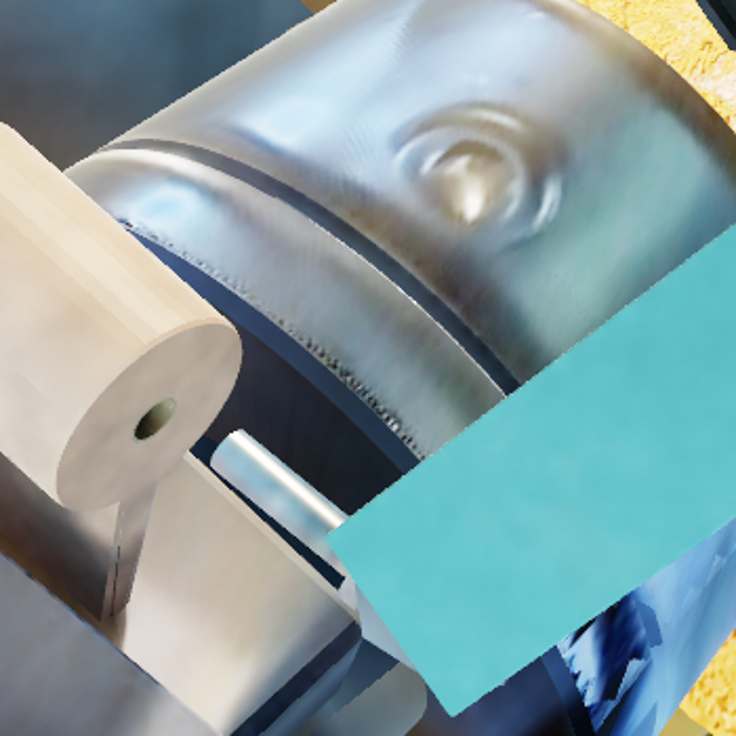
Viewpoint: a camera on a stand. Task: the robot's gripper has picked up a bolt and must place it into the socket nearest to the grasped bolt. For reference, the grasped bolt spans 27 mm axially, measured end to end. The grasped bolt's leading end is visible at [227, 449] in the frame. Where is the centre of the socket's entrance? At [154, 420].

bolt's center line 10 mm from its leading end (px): [290, 500]
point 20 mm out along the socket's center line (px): [267, 522]
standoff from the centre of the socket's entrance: 12.2 mm
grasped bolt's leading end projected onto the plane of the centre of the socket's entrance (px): [154, 383]
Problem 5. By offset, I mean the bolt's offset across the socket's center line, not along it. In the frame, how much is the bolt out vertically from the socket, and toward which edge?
3.4 mm, toward the top edge
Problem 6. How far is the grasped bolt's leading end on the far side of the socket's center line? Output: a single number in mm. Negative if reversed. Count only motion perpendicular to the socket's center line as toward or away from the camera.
-7.5
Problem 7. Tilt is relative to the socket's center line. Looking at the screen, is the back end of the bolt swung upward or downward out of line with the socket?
upward
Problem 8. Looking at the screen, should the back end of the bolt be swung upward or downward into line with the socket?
downward
